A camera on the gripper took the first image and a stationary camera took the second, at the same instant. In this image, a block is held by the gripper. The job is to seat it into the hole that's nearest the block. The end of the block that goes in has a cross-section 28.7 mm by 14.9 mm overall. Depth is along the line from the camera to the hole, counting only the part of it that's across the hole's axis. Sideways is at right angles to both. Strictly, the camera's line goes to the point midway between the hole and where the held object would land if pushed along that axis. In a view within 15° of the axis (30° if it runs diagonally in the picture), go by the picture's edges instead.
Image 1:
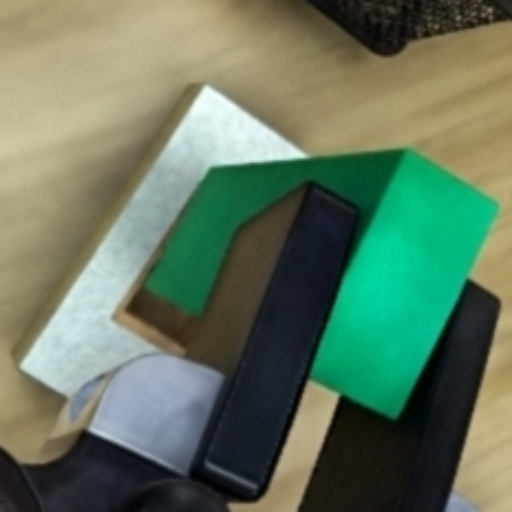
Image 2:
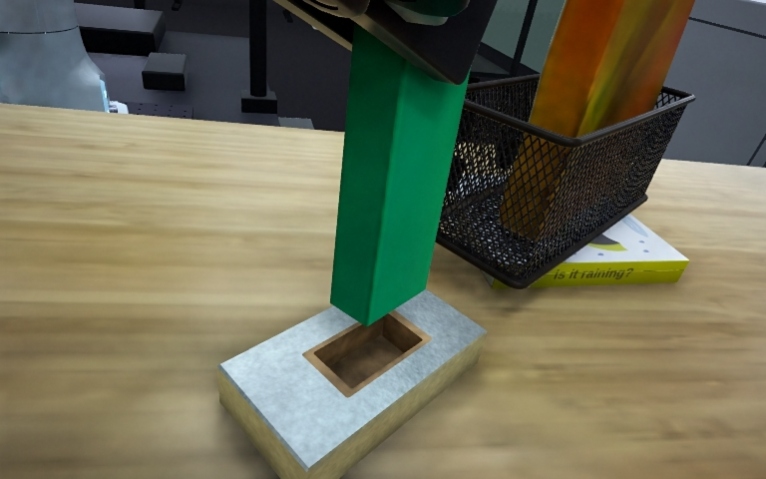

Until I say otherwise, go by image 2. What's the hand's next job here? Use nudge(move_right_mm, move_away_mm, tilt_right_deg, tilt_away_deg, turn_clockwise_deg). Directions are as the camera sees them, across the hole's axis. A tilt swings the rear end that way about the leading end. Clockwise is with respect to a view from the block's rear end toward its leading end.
nudge(-0.3, -8.4, 1, -4, 4)
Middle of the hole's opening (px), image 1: [193, 272]
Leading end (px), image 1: [207, 242]
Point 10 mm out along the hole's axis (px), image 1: [205, 279]
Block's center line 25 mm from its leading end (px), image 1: [242, 250]
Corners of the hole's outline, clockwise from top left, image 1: [200, 193], [260, 234], [185, 350], [122, 311]
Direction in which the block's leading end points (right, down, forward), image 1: [-0.19, 0.12, 0.98]
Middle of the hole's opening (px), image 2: [370, 346]
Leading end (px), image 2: [379, 296]
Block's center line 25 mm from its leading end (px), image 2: [390, 224]
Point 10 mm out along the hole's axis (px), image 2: [374, 321]
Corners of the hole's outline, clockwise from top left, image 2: [312, 352], [385, 310], [423, 339], [351, 389]
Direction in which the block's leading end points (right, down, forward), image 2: [-0.13, 0.87, 0.48]
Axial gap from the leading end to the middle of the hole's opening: 13.1 mm
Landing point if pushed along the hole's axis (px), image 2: [374, 327]
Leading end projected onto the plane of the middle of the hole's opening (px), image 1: [191, 235]
